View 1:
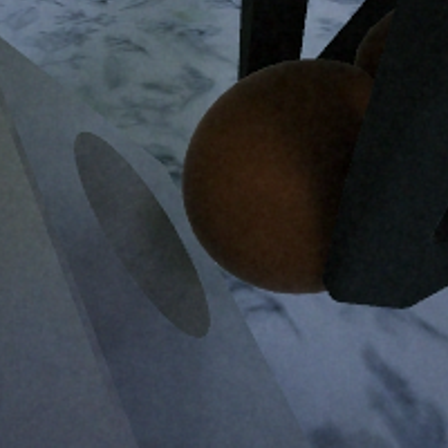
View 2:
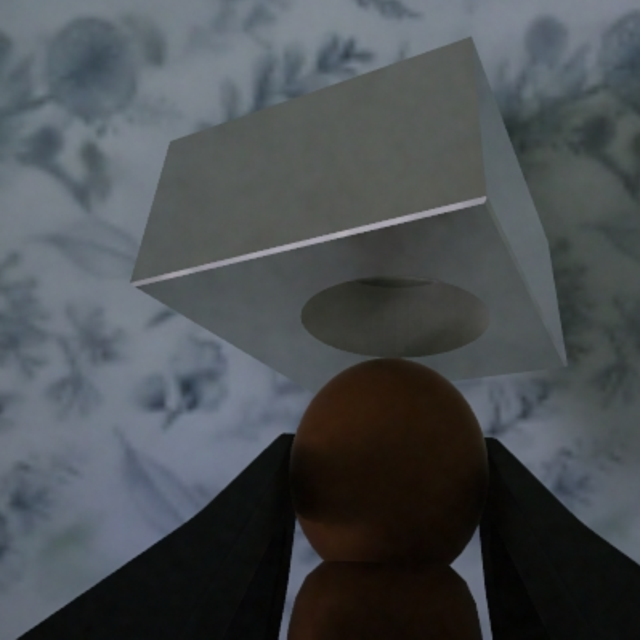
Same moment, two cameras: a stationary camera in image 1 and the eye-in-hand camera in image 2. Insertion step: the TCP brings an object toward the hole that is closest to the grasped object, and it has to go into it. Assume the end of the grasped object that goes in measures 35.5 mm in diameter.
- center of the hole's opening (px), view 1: [145, 229]
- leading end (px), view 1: [196, 235]
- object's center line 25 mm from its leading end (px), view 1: [333, 157]
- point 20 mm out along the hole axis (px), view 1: [253, 160]
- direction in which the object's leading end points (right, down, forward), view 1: [-0.86, 0.50, 0.08]
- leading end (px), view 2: [391, 361]
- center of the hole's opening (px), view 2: [395, 322]
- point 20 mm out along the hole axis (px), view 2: [394, 427]
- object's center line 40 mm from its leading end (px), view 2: [386, 597]
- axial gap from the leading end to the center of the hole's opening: 6 mm
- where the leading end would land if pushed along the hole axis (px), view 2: [391, 335]
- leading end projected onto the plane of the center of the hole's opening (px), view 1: [167, 253]
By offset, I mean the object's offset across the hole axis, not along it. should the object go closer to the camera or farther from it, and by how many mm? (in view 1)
closer to the camera, 4 mm
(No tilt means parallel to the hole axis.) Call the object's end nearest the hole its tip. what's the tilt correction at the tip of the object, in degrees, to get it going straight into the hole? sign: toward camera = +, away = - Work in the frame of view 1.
-1.8°
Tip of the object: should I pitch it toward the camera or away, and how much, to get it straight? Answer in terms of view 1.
Away, 1.8°
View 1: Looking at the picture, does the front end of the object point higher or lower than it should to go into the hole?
higher
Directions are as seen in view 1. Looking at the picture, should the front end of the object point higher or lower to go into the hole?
lower
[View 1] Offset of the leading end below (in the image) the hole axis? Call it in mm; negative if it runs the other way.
5
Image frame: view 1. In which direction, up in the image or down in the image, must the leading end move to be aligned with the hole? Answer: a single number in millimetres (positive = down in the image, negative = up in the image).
-5
